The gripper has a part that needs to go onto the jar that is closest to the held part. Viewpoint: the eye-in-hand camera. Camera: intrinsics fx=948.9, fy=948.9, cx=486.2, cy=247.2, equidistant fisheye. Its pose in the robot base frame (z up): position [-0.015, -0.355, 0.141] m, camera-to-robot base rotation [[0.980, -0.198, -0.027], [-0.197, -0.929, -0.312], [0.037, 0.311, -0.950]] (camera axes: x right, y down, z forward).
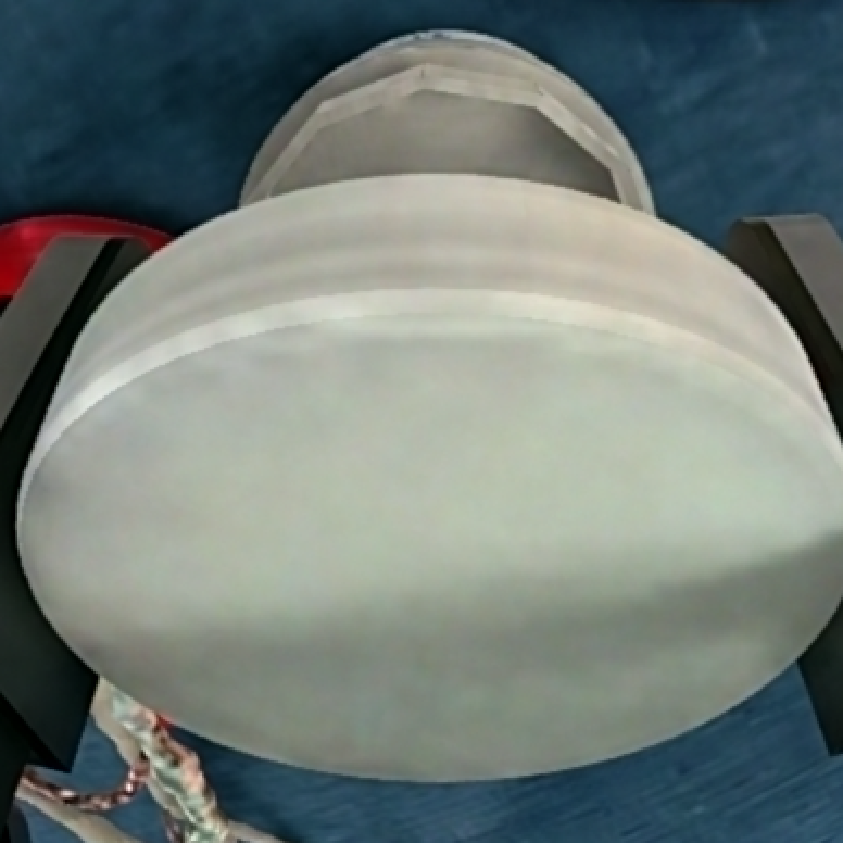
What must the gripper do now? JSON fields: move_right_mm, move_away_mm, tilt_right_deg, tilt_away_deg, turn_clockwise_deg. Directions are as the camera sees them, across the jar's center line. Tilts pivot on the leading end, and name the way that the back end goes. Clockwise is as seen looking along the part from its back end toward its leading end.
{"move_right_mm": 0.2, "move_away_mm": -0.3, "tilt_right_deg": -1, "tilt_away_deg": -19, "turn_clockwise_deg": 0}
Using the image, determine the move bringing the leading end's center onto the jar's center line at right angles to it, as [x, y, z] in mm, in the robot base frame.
[0.3, 0.2, 0.0]
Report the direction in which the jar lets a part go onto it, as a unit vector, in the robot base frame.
[0.00, 0.00, -1.00]
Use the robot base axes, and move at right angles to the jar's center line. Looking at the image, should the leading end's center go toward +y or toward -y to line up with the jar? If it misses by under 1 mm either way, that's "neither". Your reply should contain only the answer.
neither
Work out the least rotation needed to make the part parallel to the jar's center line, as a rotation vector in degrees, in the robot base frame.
[-18, 3, 0]
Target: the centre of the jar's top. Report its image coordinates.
(444, 293)
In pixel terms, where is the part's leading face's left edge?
(72, 483)
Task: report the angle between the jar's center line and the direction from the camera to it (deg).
20.9
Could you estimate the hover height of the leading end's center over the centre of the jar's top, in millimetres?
38.4
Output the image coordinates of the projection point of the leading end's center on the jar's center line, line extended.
(442, 494)
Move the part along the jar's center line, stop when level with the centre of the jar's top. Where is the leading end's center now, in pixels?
(442, 296)
